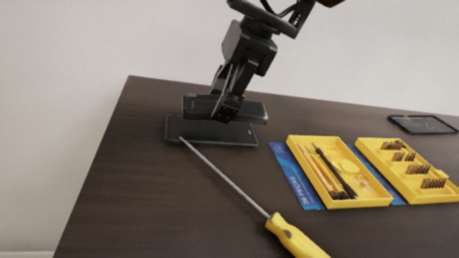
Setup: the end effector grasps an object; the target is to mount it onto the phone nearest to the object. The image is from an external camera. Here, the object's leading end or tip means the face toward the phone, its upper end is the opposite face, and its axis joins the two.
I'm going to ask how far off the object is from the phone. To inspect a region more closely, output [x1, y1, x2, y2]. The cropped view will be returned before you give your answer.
[100, 0, 330, 230]
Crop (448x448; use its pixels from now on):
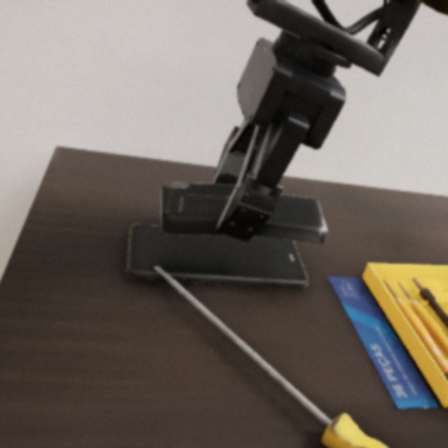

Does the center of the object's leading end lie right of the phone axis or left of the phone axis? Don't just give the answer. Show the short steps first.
Leading end at (240,219), phone at (218,251)
Gap along the axis ≈ 35.8 mm
Pushed straight on, it lands at (233,255)
Its miss has a component of 15.2 px right
Scale that way ≈ 1.17 px/mm
Offset = 15.2 / 1.17 = 13.0 mm
Answer: Right

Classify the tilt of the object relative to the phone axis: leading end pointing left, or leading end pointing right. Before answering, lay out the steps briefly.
Leading end at (240,219)
10 mm back along its center line: (241,208)
If it were straight, that would be at (242,208)
The difference has a component of 1.0 px left
At about 1.24 px/mm, that's 1.0 / 1.24 = 0.8 mm
Its upper end leans asin(0.8 / 10) = 5° that way, so its leading end points right
Answer: Right
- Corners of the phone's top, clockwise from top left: (130,222), (292,236), (310,283), (127,271)
